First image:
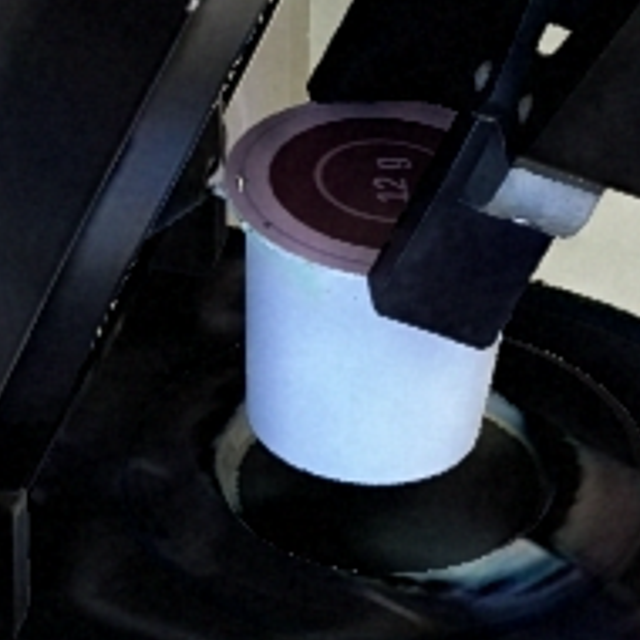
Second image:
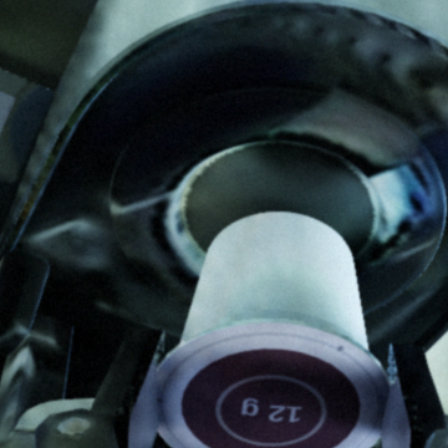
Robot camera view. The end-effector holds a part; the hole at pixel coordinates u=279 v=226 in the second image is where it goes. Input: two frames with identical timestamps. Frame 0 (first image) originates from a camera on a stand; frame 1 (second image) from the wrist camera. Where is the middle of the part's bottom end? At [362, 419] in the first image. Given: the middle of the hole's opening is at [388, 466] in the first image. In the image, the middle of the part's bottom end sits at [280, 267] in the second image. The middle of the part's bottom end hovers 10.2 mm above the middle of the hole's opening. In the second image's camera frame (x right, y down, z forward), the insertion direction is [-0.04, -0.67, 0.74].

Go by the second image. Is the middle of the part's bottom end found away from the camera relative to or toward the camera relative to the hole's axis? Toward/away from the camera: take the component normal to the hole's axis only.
away
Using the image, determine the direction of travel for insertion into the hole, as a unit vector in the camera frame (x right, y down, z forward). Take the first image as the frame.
[-0.01, 0.80, 0.60]
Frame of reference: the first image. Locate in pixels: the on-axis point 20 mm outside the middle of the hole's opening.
[390, 363]
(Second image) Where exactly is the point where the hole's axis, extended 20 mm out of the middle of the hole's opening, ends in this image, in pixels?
[276, 284]
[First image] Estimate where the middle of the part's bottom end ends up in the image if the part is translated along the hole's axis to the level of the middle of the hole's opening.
[361, 471]
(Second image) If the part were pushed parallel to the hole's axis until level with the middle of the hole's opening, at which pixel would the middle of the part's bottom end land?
[281, 238]
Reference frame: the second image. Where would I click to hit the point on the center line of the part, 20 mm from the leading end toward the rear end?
[276, 325]
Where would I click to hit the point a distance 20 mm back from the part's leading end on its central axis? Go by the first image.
[374, 314]
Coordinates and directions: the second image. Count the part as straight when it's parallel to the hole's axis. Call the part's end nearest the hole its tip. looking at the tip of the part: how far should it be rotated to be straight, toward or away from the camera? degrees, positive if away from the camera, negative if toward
-4°
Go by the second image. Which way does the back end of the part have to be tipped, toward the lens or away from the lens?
Away from the lens
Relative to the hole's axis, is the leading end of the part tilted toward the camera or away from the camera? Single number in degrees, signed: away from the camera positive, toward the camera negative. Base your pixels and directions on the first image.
-1
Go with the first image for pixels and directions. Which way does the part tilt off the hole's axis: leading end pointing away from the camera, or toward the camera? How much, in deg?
1° toward
